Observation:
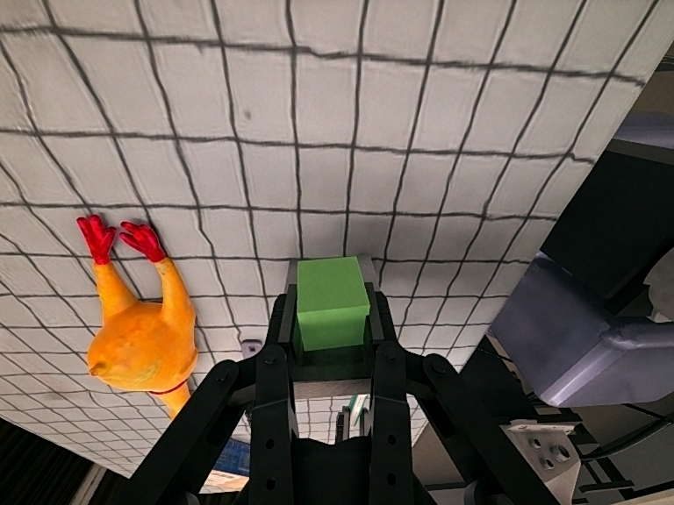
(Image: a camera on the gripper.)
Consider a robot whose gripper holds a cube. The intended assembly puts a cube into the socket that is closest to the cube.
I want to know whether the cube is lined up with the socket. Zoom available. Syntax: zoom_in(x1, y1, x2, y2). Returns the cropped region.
zoom_in(270, 250, 410, 390)
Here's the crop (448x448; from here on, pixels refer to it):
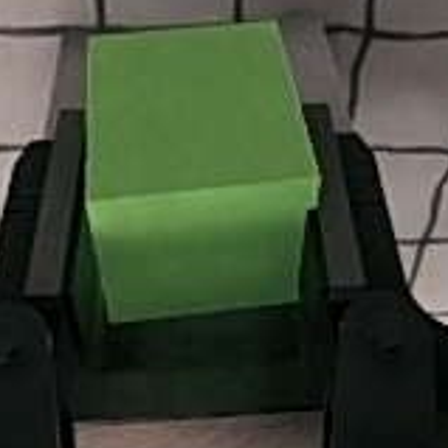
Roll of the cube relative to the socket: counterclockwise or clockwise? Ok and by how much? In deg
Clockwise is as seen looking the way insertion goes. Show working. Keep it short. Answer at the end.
Across its leading end, its midline runs from [108, 233] to [284, 214]
Matched to the socket, that would run from [108, 229] to [285, 219]
So it's rolled about 3° counterclockwise
Final answer: counterclockwise, 3°
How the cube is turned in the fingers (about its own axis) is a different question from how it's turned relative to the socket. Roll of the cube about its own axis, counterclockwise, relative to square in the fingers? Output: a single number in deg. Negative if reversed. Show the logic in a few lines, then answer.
Across its leading end, its midline runs from [108, 233] to [284, 214]
Square in the fingers, that would run from [108, 226] to [286, 221]
So it's rolled about 6° counterclockwise
Final answer: 6
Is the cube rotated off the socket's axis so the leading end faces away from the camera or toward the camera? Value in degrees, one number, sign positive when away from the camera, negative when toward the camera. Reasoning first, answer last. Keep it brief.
Leading end at [197, 224]
30 mm back along its center line: [193, 122]
If it were straight, that would be at [191, 112]
The difference has a component of 9.6 px toward the camera
At about 4.09 px/mm, that's 9.6 / 4.09 = 2.3 mm
Its tail end leans asin(2.3 / 30) = 4° that way, so its leading end points away from the camera
Final answer: 4
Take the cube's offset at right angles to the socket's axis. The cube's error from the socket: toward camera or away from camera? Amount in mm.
Away from camera, 4.5 mm.
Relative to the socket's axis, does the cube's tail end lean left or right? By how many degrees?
right, 1°
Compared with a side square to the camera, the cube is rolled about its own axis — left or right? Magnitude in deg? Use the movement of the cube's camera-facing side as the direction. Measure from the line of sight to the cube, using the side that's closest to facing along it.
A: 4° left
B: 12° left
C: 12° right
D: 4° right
D
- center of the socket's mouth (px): [196, 264]
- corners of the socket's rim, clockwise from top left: [103, 189], [280, 179], [311, 357], [89, 372]
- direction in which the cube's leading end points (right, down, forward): [0.01, 0.77, 0.64]
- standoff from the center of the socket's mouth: 6.6 mm
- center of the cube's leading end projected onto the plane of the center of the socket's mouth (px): [198, 245]
